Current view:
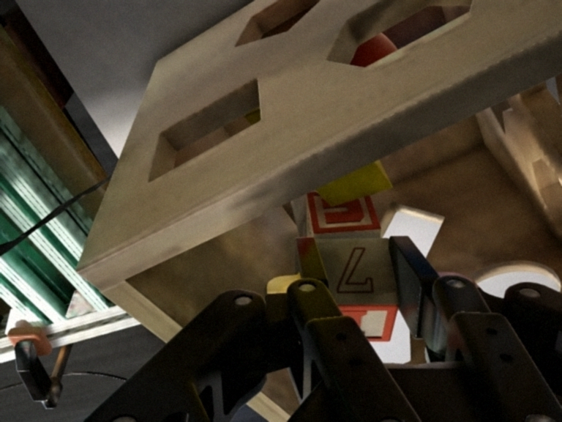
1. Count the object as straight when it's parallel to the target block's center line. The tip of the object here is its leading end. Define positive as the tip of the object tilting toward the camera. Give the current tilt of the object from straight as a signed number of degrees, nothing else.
9

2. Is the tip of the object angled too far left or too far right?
Too far right

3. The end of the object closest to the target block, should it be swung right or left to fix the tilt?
It should be swung left.

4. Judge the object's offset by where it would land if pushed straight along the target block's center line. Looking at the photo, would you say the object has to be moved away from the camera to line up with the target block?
Yes

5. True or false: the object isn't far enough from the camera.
True

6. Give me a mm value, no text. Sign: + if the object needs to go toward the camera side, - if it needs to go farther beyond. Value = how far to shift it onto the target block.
-9.8

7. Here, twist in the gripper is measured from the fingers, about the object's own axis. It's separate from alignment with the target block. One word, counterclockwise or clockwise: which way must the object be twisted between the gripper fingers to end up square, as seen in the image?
clockwise

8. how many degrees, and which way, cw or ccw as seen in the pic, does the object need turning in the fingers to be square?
5° cw

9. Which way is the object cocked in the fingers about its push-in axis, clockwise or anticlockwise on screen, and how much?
anticlockwise, 5°
